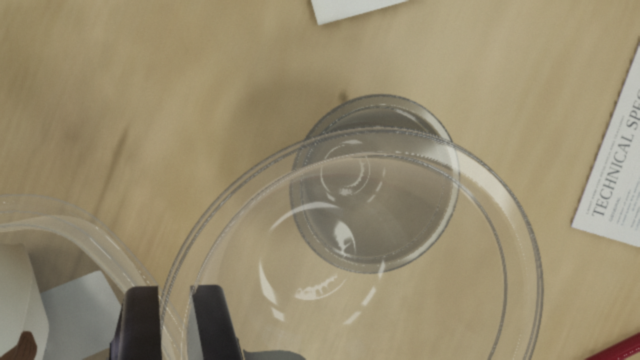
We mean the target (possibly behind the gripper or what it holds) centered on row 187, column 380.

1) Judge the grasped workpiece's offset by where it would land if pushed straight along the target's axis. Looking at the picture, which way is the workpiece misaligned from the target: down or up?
Down
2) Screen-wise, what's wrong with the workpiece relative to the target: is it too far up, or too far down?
It's too far down on the screen.
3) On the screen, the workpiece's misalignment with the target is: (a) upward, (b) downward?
(b) downward
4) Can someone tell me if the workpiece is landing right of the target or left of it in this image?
It's landing left of it.
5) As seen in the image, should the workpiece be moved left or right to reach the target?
Right
